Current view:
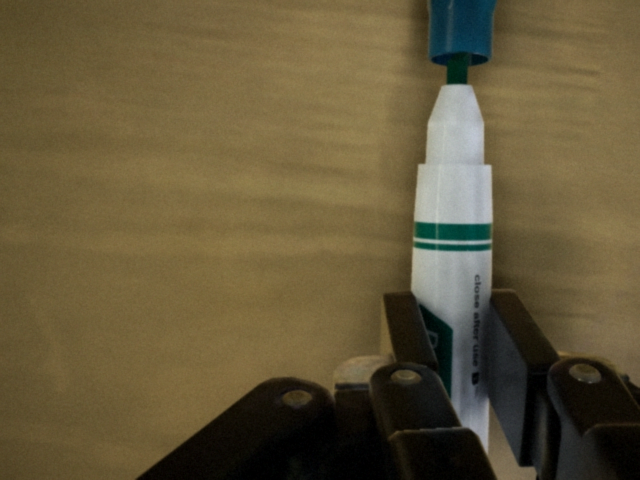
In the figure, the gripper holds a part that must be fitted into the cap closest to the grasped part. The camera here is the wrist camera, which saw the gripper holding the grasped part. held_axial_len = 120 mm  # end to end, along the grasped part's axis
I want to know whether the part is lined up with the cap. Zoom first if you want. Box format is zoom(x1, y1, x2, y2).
zoom(380, 0, 550, 170)
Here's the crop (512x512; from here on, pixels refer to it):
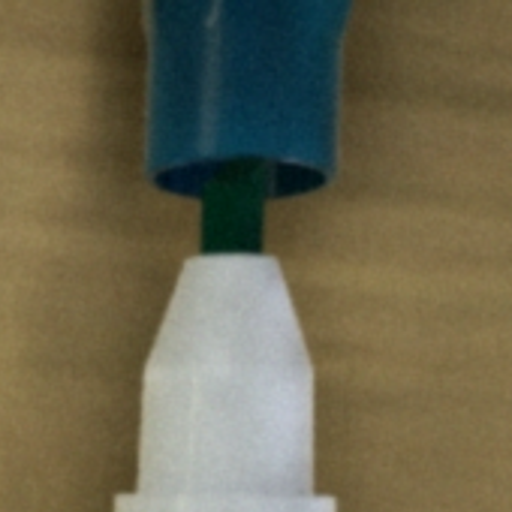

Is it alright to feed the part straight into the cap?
No. Tilt the part's back end 5° closer to the camera, pivoting on its leading end. Shift the part 9.9 mm farther from the camera. Then push it straight in.

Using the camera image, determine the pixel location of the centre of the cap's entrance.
x=239, y=180

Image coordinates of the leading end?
x=239, y=154

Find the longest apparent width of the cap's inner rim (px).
173 px

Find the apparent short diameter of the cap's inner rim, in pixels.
41 px

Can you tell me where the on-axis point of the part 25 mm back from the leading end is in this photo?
x=229, y=503

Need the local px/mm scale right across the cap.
13.3

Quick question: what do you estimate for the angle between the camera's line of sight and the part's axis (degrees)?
81°

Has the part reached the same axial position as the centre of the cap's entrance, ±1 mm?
Yes

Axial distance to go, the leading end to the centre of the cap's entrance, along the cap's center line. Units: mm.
0.5 mm

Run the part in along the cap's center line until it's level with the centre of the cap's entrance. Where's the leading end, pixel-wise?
x=239, y=147
